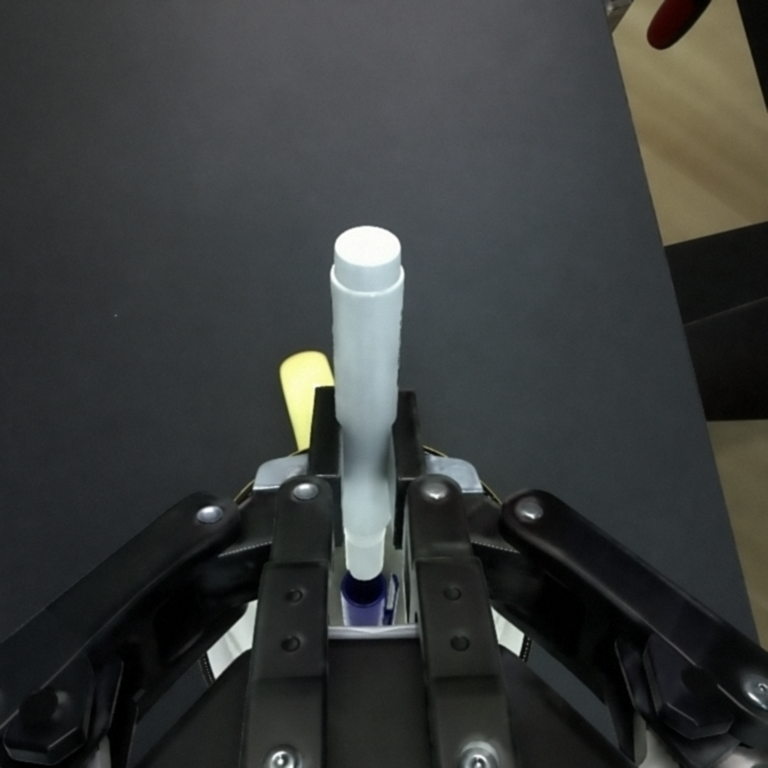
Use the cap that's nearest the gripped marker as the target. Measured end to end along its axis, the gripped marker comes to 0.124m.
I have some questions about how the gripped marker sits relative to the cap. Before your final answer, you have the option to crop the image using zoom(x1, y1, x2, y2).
zoom(260, 460, 460, 660)
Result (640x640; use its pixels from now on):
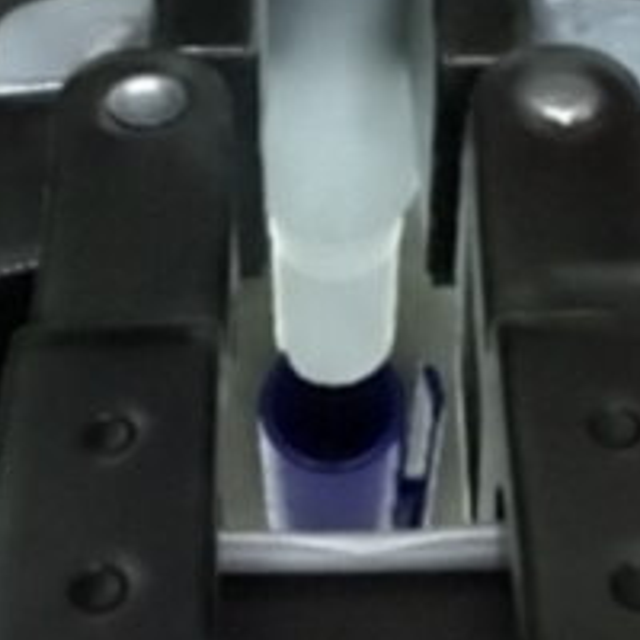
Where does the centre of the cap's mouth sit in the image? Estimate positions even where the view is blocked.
[332, 403]
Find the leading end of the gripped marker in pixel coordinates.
[334, 330]
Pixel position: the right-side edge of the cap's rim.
[394, 402]
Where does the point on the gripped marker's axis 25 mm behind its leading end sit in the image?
[335, 197]
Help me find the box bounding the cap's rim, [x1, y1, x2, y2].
[271, 347, 394, 460]
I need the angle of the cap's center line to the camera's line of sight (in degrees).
27
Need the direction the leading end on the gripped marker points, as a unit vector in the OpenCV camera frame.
[-0.03, 0.68, 0.73]
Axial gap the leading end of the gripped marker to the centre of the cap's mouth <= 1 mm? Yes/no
No
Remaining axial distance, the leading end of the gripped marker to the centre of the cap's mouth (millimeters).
19.0 mm
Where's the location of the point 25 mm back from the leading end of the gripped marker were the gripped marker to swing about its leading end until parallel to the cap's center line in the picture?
[334, 194]
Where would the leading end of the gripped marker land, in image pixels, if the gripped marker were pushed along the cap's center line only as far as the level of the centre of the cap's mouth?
[334, 420]
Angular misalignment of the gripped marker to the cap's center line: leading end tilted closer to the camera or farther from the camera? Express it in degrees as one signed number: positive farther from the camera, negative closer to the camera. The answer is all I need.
1
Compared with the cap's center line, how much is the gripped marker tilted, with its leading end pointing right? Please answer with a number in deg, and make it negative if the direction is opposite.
0
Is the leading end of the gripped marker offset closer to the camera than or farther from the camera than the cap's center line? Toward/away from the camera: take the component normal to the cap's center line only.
Closer
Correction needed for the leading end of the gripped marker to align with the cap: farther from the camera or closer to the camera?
Farther
